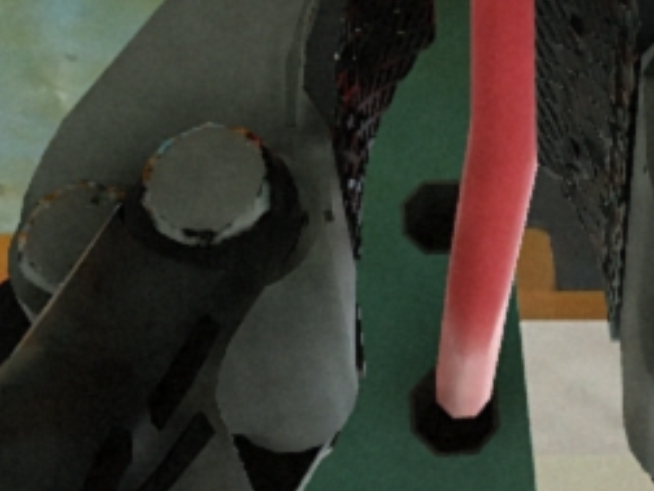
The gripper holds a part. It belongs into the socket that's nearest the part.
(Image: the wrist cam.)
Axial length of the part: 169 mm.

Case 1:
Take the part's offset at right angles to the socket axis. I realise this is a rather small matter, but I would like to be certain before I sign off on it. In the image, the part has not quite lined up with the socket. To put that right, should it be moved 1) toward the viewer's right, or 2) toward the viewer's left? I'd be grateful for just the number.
2
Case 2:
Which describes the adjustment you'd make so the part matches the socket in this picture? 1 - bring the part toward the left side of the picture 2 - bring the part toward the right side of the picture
1
